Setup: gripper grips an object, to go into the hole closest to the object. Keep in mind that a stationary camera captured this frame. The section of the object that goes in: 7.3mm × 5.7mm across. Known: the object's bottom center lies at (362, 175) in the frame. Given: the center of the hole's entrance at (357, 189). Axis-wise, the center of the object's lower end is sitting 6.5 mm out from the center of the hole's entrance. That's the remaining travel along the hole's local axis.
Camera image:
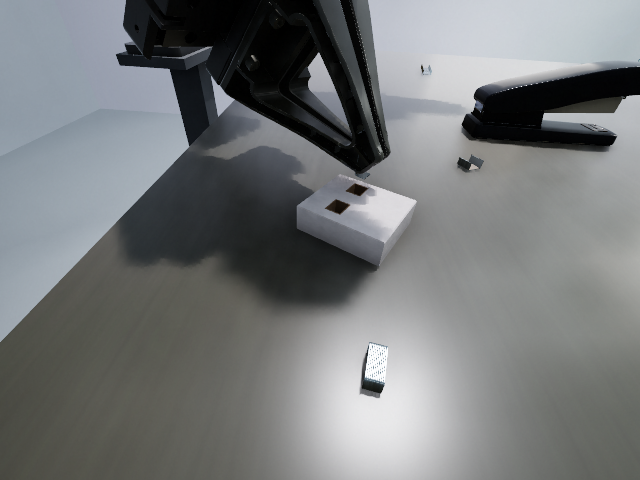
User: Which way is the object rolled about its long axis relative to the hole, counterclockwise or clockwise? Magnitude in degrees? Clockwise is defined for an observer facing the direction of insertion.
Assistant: Hard to tell from this view: probably between 10° clockwise and 22° counterclockwise. I'd look again from closer, or from another side.
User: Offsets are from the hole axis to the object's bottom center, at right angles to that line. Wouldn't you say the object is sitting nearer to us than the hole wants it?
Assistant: No
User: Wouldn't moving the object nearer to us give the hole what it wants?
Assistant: Yes
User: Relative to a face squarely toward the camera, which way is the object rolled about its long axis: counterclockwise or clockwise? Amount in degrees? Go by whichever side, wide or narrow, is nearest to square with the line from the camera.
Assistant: Can't tell exactly from this view: somewhere between 36° clockwise and 5° clockwise. I'd look again from closer, or from another side.
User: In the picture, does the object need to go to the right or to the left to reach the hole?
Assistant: It needs to go to the left.
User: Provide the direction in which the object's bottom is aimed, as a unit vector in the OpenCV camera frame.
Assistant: [-0.15, 0.77, 0.63]
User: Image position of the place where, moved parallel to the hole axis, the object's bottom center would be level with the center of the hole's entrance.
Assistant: (360, 186)
